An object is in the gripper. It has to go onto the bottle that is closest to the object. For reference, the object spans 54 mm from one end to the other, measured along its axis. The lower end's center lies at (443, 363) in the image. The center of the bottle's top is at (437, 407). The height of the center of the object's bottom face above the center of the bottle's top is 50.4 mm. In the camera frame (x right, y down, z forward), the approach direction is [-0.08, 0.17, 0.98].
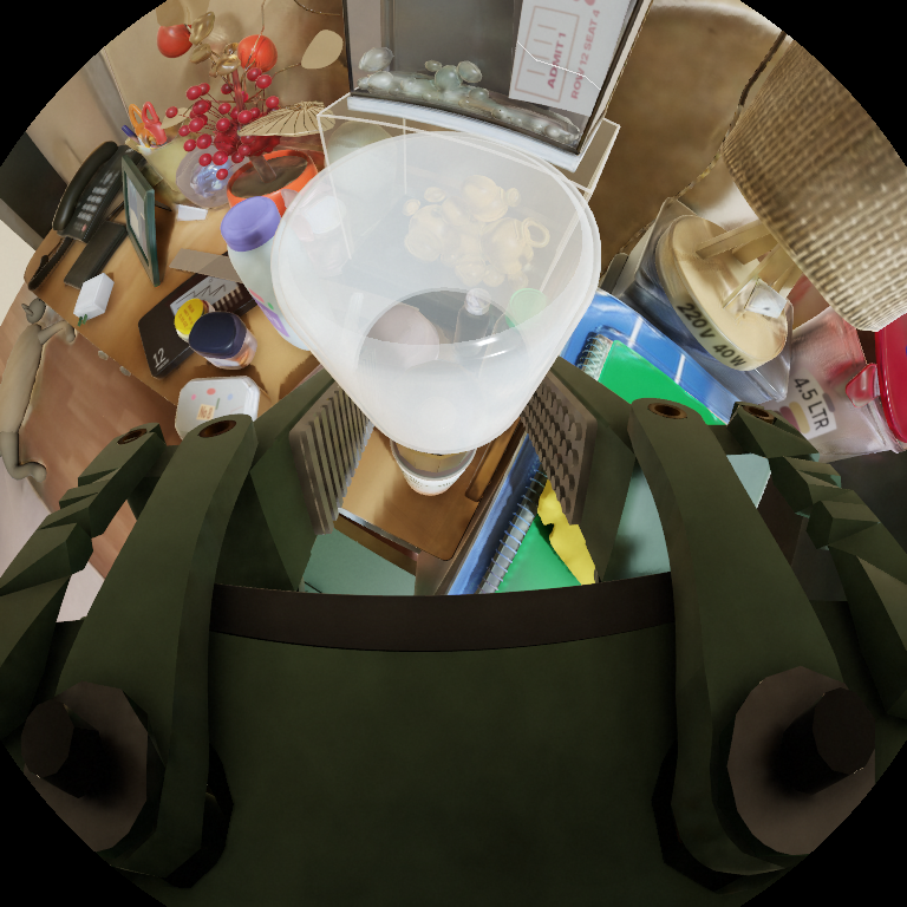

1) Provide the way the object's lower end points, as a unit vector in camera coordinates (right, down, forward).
[0.00, 0.14, 0.99]
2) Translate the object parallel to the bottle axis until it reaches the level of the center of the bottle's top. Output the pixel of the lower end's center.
(436, 416)
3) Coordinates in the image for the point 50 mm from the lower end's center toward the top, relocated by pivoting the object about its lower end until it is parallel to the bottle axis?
(462, 224)
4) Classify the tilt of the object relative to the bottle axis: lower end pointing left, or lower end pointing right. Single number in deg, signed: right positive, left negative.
4
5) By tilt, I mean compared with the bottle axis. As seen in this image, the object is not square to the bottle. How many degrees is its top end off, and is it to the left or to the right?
4 degrees, to the left
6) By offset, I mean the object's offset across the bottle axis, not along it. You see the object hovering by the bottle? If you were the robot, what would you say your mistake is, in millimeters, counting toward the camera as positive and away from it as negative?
+3 mm
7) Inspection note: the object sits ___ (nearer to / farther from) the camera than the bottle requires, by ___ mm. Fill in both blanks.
Nearer to, 3 mm
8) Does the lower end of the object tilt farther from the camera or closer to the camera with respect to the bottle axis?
farther
